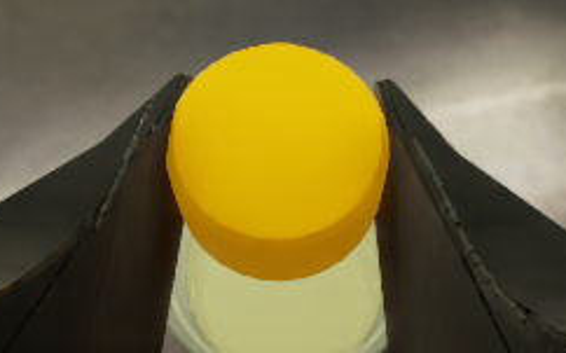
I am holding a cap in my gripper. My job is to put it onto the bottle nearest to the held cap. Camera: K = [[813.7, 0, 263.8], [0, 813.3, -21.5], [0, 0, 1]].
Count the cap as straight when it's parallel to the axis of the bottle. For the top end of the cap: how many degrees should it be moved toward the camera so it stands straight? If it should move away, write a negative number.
+6°
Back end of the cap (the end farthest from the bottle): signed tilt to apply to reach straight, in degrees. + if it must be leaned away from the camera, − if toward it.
-6°
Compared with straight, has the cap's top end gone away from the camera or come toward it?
Away
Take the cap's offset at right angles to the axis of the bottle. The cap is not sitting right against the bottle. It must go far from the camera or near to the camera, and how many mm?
Far from the camera, by 16.6 mm.
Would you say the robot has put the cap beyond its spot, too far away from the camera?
No
